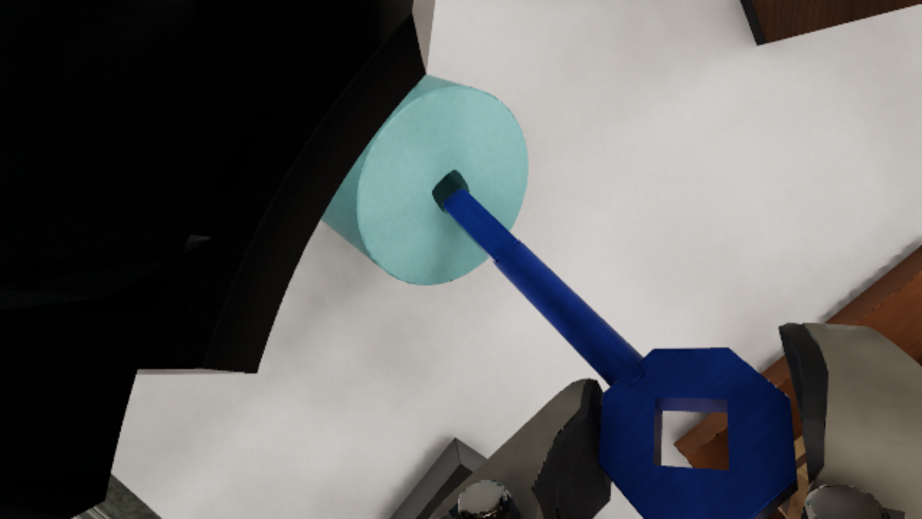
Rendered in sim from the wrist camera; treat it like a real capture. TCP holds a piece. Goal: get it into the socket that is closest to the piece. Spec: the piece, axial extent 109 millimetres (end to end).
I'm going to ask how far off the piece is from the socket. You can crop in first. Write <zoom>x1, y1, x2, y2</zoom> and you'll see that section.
<zoom>390, 130, 540, 280</zoom>
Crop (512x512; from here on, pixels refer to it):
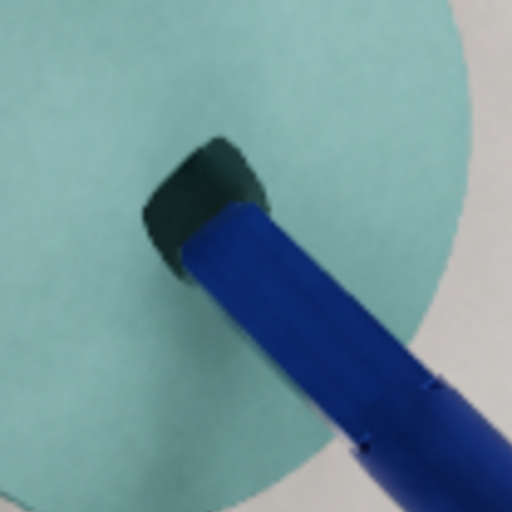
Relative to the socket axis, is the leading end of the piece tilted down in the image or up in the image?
up
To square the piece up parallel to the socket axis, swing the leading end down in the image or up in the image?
down
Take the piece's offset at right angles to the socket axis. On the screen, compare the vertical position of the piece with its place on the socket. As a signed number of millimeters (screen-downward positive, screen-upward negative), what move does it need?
-1.8 mm
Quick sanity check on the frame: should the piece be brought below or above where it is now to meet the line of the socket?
Above
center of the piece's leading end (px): [220, 243]
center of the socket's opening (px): [207, 212]
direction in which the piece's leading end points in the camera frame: [-0.50, -0.55, 0.67]
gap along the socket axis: 3.2 mm
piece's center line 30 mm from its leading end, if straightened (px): [448, 366]
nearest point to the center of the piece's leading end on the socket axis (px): [228, 223]
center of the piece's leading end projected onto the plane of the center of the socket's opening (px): [199, 232]
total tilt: 12°
